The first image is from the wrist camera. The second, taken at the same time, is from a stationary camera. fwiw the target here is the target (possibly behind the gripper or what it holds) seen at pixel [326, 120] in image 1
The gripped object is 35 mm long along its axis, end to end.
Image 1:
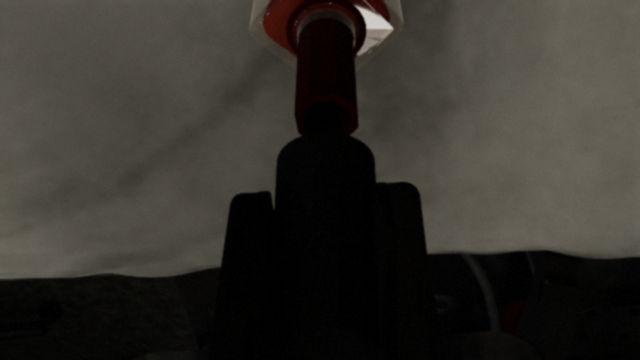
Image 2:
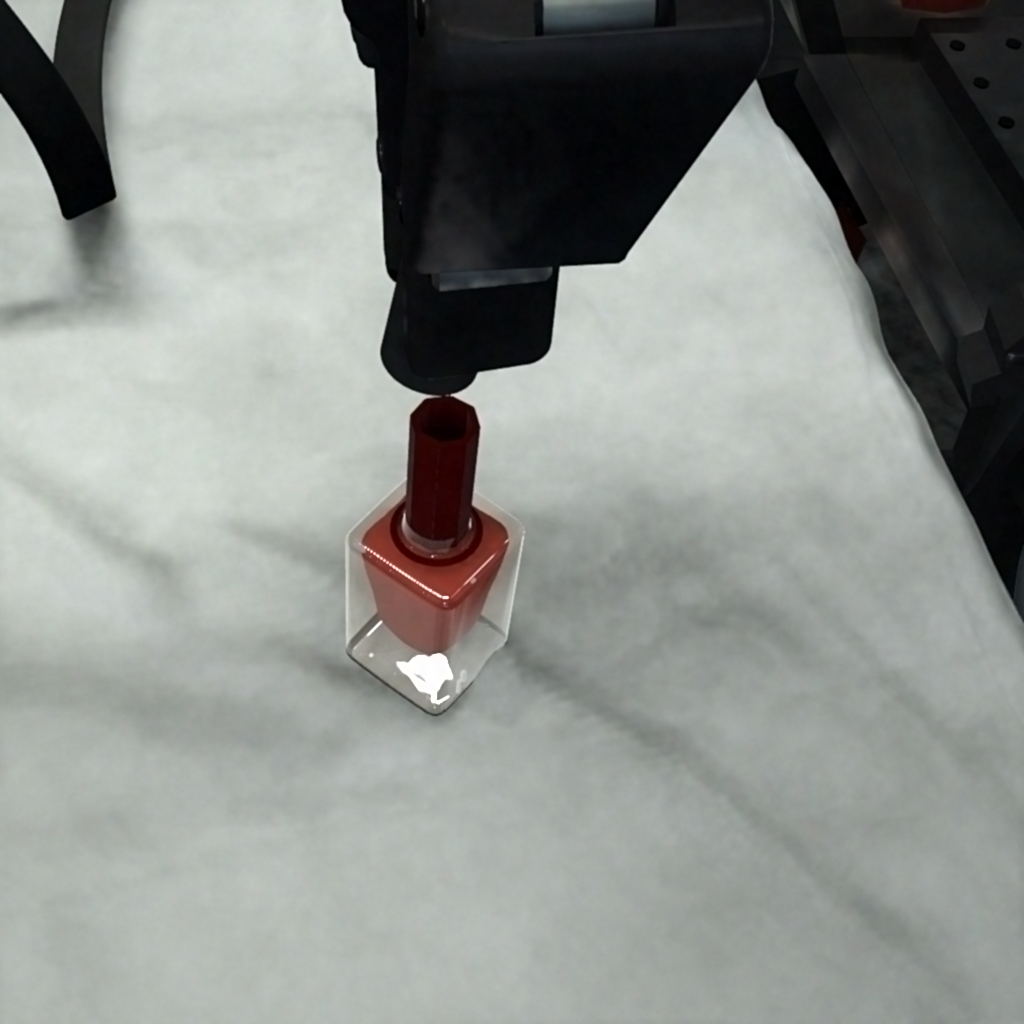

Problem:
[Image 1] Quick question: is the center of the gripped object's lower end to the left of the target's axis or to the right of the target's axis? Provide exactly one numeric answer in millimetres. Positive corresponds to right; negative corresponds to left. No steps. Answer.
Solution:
-0.2
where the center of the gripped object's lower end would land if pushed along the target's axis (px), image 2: (425, 422)
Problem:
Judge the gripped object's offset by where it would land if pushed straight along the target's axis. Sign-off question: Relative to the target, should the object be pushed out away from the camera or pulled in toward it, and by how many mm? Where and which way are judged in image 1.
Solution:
Out away from the camera, 3.6 mm
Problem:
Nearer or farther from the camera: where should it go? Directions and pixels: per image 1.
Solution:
farther
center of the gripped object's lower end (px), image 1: (325, 163)
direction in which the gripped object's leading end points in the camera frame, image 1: [0.00, -0.80, 0.60]
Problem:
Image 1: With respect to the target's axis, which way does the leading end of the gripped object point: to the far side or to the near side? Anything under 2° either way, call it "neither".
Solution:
near side
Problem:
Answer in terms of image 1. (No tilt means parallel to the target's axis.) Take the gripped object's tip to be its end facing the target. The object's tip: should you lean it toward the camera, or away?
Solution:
away
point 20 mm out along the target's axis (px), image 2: (451, 342)
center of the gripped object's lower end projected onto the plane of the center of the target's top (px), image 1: (325, 105)
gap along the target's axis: 16.1 mm
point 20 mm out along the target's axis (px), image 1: (327, 193)
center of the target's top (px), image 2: (445, 421)
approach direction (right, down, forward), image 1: [0.00, -0.69, 0.72]
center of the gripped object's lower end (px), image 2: (429, 359)
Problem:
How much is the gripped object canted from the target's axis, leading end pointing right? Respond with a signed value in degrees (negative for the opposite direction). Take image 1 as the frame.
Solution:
0
